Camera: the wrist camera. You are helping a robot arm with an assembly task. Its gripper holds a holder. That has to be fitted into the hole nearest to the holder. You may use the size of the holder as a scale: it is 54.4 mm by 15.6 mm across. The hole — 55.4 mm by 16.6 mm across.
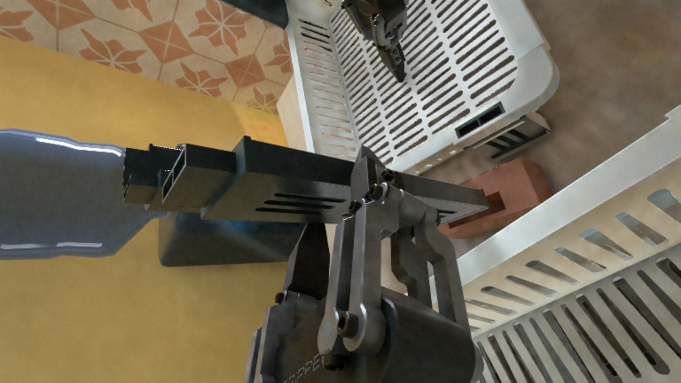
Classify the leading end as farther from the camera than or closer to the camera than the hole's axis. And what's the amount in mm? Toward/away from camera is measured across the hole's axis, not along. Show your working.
Leading end at (466, 211), hole at (472, 211)
Gap along the axis ≈ 16.6 mm
Pushed straight in, it lands at (475, 212)
Its miss has a component of 3.1 px closer to the camera
Scale that way ≈ 1.06 px/mm
Offset = 3.1 / 1.06 = 2.9 mm
So: closer, 2.9 mm

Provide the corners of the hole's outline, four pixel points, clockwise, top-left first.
(444, 212), (498, 191), (505, 209), (449, 228)

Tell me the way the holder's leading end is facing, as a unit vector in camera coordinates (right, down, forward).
[0.77, 0.10, 0.63]

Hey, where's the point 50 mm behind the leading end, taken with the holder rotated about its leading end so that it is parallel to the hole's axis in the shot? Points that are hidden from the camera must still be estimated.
(433, 206)
